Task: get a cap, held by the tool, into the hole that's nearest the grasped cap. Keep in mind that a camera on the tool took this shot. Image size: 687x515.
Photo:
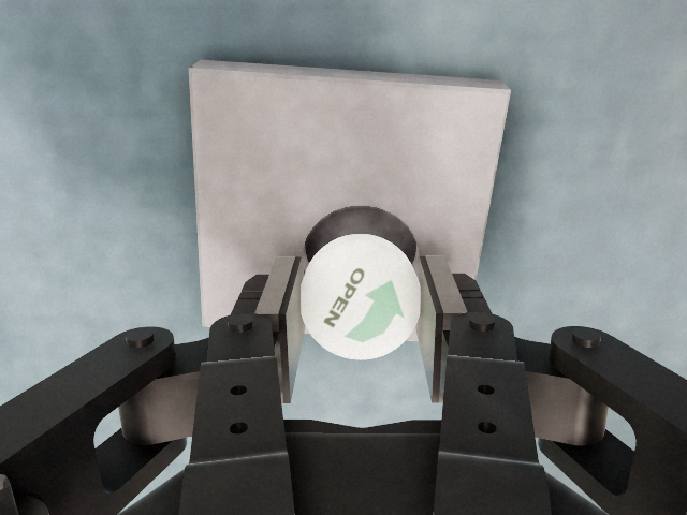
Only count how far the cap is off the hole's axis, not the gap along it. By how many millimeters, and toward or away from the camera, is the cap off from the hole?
6 mm away from the camera.

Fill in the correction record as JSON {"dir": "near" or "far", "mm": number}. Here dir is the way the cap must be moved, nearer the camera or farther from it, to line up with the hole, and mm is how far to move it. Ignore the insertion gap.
{"dir": "near", "mm": 6}

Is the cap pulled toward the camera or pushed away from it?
pushed

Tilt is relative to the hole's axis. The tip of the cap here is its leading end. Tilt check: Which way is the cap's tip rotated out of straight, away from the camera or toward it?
The tip is rotated 18.9° away from the camera.

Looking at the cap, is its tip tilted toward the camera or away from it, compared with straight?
away
